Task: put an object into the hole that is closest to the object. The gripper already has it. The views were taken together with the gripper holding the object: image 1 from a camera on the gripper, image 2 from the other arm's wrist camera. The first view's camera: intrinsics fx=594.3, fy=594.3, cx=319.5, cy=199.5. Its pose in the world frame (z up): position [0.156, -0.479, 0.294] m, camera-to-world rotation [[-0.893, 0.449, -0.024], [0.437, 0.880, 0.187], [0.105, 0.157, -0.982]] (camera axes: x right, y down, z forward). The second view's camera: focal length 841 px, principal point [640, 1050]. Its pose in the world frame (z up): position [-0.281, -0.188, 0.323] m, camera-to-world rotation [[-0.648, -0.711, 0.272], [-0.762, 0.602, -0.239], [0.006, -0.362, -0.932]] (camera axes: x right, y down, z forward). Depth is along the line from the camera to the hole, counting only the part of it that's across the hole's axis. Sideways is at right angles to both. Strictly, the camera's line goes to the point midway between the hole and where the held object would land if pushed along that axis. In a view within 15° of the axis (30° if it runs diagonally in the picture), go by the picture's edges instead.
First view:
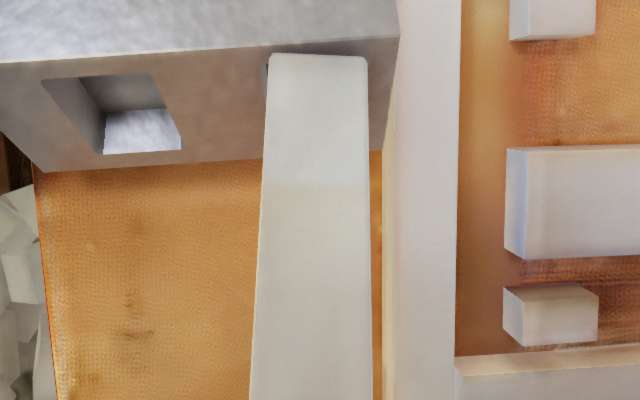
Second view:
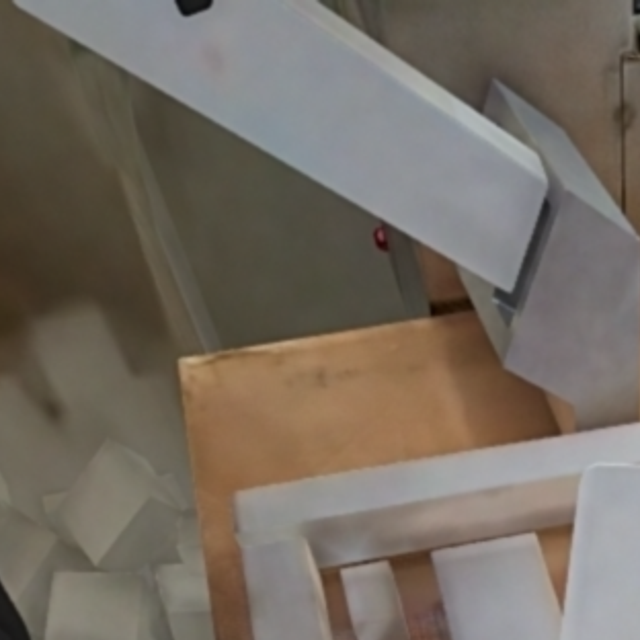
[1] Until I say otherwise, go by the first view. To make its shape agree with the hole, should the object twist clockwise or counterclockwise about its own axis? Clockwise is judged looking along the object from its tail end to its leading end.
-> counterclockwise
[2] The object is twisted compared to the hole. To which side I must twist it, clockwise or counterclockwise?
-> Counterclockwise
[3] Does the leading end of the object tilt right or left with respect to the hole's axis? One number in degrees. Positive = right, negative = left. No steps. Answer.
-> 4
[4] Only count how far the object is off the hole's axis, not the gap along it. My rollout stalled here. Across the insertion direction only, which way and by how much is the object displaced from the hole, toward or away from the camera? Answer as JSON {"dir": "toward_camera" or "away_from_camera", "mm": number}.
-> {"dir": "toward_camera", "mm": 10}
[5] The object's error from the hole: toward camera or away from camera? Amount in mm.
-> Toward camera, 10 mm.
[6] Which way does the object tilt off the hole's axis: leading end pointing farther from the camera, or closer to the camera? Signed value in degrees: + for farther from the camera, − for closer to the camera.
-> -1
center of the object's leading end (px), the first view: [315, 92]
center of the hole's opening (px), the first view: [316, 105]
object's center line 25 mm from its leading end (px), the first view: [313, 160]
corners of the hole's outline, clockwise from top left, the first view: [258, 65], [370, 57], [363, 137], [273, 143]
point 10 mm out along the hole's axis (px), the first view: [318, 130]
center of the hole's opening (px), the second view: [520, 255]
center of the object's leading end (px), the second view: [525, 227]
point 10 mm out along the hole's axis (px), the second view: [501, 243]
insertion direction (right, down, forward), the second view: [0.81, 0.00, 0.59]
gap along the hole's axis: 0.002 m
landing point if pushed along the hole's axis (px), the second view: [528, 229]
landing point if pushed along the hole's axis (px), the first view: [315, 88]
